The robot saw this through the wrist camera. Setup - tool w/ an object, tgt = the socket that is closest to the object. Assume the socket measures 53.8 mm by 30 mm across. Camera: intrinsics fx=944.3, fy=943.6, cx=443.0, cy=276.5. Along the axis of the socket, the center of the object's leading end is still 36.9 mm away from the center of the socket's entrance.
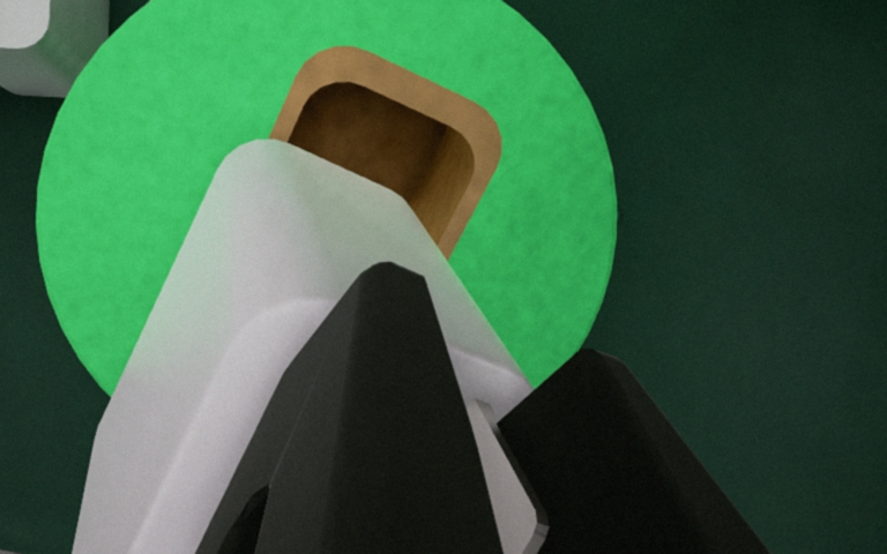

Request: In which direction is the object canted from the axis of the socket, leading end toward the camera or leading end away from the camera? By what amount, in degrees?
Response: 2 deg away

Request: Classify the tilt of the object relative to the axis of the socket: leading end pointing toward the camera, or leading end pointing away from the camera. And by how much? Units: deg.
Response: 2 deg away

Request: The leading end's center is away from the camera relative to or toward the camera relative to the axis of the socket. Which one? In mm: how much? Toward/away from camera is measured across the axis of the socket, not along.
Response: 1.8 mm toward

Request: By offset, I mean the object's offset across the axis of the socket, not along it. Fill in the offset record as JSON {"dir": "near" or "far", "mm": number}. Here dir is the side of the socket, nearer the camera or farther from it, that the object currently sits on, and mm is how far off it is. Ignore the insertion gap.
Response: {"dir": "near", "mm": 1.8}

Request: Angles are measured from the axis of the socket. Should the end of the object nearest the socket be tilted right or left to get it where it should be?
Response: right

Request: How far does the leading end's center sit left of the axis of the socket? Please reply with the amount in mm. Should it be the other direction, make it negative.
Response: 11.8

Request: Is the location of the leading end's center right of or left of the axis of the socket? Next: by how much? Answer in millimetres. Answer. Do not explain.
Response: 11.8 mm left

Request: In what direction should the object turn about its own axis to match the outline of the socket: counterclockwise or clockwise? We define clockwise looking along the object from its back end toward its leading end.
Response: counterclockwise

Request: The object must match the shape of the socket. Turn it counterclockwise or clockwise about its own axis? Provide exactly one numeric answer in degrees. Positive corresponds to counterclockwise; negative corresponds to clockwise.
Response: 2

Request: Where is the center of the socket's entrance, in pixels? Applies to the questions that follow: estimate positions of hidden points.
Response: [338, 249]

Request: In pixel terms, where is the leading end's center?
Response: [255, 338]

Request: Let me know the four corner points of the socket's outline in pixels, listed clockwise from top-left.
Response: [321, 66], [489, 144], [353, 406], [194, 349]

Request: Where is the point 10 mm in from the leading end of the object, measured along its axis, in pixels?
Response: [259, 373]

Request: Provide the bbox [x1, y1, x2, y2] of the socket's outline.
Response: [194, 66, 489, 406]

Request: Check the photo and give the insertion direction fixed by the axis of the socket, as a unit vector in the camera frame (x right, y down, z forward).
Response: [-0.13, -0.39, 0.91]

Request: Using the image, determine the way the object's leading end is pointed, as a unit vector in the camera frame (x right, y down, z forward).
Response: [-0.23, -0.36, 0.90]

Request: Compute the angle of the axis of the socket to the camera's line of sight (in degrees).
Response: 22

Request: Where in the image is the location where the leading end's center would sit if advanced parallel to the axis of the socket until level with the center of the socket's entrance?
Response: [267, 237]

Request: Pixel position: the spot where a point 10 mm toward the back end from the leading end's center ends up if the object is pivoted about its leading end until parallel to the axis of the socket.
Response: [251, 375]
